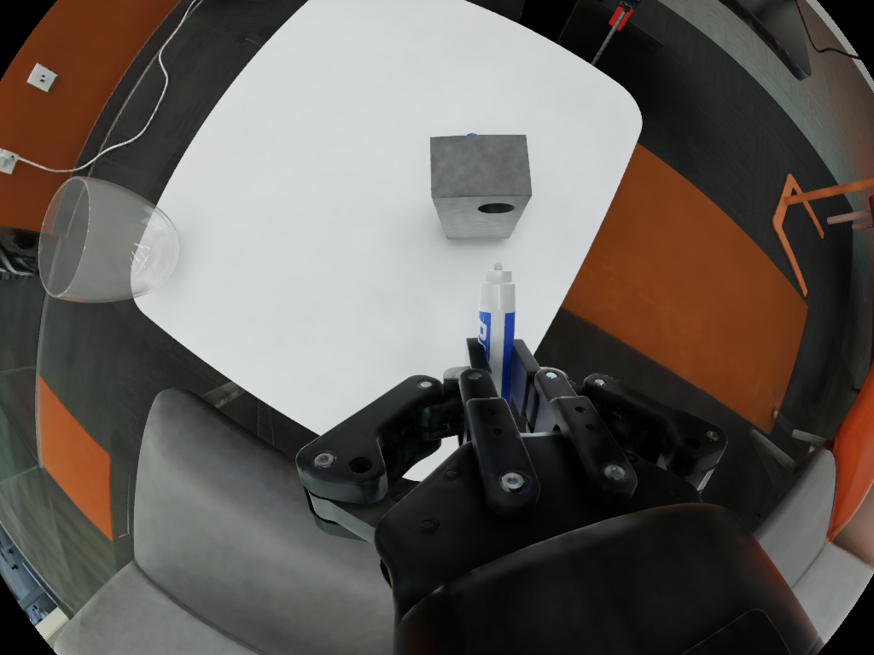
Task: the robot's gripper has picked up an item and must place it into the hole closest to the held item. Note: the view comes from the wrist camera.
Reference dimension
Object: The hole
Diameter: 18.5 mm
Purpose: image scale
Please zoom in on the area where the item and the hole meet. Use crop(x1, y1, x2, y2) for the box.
crop(380, 140, 640, 400)
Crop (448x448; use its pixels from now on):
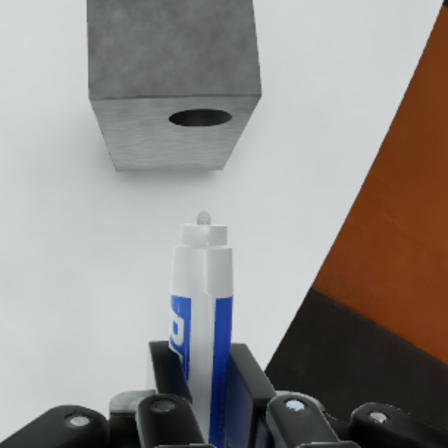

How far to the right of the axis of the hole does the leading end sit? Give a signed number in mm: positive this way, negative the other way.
-0.2

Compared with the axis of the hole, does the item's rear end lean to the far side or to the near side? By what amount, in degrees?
far side, 8 degrees

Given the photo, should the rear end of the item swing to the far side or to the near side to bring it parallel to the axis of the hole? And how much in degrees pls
near side, 8 degrees
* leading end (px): (204, 210)

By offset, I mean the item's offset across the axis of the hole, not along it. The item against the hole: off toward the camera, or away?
toward the camera

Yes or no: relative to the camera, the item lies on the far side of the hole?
No
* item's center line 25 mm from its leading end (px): (201, 304)

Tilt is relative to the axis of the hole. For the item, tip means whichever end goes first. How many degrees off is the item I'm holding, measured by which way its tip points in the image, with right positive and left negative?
3°

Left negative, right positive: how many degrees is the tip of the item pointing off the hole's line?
3°
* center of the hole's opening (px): (200, 118)
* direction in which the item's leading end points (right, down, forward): [0.00, -0.98, -0.20]
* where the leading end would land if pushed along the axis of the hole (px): (199, 106)
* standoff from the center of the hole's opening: 28.9 mm
